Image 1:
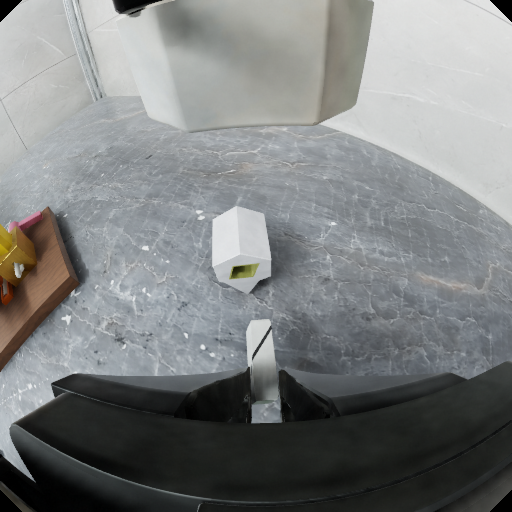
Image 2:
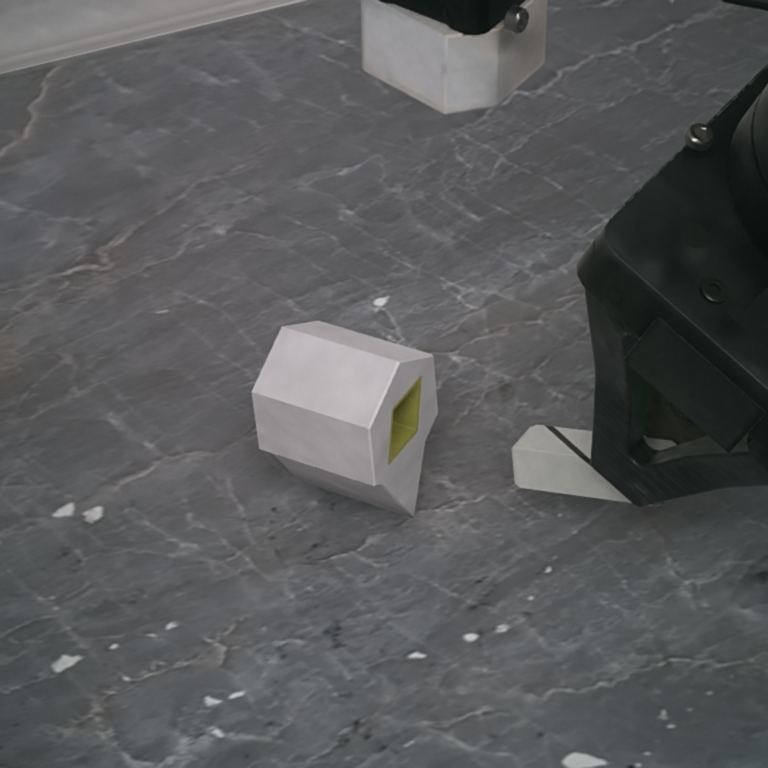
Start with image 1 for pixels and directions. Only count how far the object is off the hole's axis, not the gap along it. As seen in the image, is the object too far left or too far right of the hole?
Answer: Too far right
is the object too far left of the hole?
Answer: no
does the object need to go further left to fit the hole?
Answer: yes
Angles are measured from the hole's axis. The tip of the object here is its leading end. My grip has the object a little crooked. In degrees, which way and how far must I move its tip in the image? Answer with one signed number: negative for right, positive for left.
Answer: 2°
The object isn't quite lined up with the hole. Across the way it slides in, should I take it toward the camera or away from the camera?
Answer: toward
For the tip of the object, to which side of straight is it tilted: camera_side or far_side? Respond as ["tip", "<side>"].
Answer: ["tip", "far_side"]
